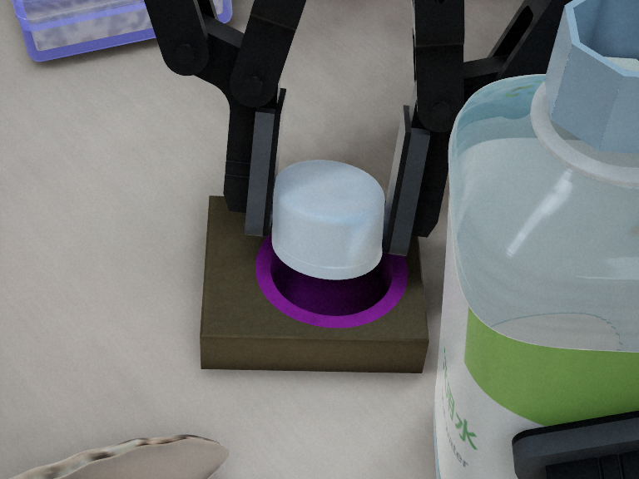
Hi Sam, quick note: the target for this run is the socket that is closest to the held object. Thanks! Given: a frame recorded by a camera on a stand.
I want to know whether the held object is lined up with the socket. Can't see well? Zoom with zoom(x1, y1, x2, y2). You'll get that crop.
zoom(200, 100, 440, 340)
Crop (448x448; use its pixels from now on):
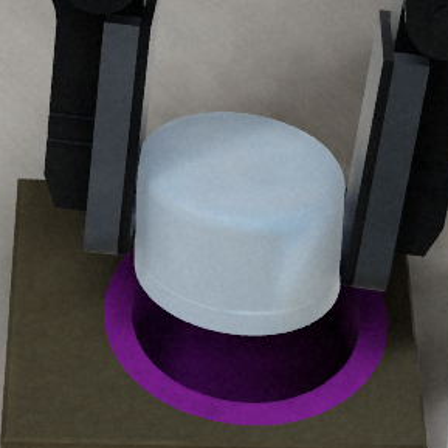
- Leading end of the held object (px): (236, 272)
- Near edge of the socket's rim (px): (237, 404)
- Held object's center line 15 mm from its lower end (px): (249, 192)
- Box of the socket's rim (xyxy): [131, 231, 359, 402]
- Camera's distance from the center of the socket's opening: 32.0 cm
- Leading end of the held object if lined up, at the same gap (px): (248, 291)
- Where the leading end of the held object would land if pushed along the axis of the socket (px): (234, 294)
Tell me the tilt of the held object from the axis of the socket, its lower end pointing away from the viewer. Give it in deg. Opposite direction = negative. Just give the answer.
-13
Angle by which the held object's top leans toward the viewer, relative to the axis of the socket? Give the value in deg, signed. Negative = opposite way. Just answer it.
-13
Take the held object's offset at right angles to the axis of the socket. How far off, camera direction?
3.6 mm too far from the camera.
